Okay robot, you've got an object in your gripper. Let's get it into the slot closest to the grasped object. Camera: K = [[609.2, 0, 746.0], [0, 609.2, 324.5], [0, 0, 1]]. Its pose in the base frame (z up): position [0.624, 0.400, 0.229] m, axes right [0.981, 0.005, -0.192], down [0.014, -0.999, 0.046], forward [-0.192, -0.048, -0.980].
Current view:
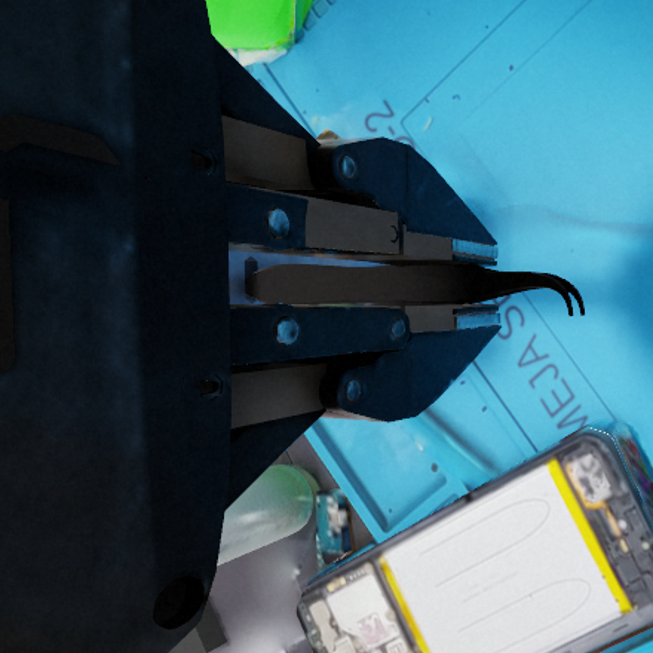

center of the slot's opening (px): (251, 280)
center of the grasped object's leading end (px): (249, 286)
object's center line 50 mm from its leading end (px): (393, 285)
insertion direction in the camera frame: [-0.98, -0.01, 0.19]
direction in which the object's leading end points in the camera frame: [-0.97, -0.01, 0.26]
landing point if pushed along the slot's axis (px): (246, 286)
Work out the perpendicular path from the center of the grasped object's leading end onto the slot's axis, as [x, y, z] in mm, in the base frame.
[0.0, 1.8, -1.6]
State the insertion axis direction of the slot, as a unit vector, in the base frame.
[-1.00, 0.00, 0.00]
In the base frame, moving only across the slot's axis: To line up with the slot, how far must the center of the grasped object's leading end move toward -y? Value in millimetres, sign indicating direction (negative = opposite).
-2
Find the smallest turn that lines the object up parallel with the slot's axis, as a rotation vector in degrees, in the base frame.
[0, 4, 0]
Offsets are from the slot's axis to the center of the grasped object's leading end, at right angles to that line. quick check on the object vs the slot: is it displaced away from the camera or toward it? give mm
toward the camera, 2 mm
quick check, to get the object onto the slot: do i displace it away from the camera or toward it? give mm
away from the camera, 2 mm
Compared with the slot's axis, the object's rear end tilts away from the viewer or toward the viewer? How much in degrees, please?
toward, 4°
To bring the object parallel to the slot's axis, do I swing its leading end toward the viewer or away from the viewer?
toward
